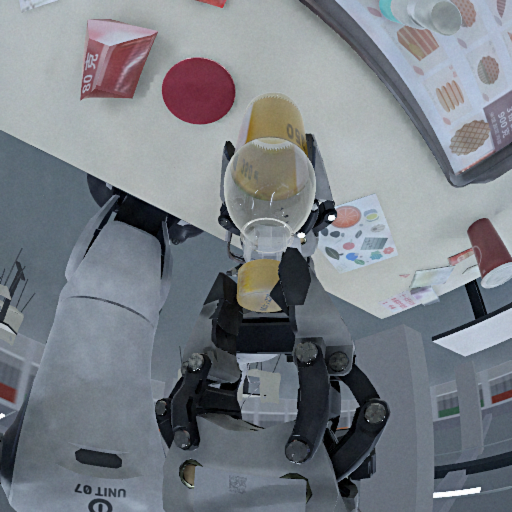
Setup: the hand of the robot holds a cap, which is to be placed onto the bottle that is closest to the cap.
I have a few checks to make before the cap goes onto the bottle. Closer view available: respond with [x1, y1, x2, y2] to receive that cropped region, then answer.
[190, 210, 290, 310]
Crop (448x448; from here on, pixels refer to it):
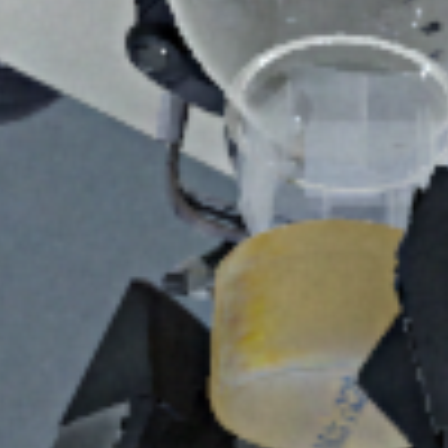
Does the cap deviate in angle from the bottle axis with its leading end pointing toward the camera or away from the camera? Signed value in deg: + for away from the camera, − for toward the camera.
-1
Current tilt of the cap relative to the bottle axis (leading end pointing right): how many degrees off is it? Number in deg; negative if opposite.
-1
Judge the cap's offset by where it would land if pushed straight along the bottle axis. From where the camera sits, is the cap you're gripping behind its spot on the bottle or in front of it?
Behind
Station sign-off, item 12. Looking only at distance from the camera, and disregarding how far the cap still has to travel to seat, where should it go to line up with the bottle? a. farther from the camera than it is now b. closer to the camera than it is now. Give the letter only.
b
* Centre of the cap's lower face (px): [338, 283]
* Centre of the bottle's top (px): [339, 225]
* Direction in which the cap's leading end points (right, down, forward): [0.03, -0.83, 0.55]
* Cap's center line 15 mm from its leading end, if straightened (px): [333, 398]
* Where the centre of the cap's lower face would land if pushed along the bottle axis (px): [340, 245]
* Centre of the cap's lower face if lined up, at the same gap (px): [338, 264]
